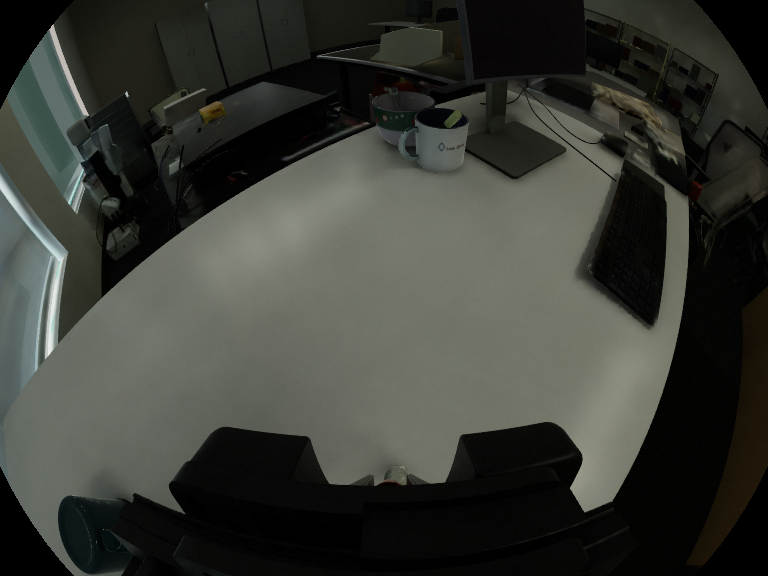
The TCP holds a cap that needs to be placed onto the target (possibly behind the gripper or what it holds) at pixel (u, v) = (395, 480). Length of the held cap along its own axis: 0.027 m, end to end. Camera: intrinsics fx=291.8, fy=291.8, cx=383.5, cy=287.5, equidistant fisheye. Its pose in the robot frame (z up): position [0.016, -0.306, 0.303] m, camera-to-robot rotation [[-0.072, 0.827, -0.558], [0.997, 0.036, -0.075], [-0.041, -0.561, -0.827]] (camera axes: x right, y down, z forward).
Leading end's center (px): (390, 491)
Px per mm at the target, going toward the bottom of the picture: 1.5
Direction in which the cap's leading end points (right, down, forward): [0.08, 0.46, 0.88]
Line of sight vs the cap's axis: 13 degrees
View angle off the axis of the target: 4 degrees
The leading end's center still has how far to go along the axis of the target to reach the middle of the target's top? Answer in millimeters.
Can't tell exactly from nearly end-on: probably 12 to 32 mm. A look from the side would settle it.
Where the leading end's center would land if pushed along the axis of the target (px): (391, 487)
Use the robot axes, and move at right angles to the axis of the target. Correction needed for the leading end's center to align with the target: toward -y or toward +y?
+y
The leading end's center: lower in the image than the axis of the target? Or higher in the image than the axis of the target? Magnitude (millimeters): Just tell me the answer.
4.9 mm lower
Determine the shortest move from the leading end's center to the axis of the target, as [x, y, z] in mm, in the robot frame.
[-5.1, 2.5, 0.0]
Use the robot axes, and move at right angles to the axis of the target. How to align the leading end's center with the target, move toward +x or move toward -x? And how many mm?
5.1 mm -x
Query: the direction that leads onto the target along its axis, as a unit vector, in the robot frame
[0.00, 0.00, -1.00]
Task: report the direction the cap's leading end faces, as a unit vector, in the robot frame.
[-0.12, 0.03, -0.99]
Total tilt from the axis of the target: 7 degrees
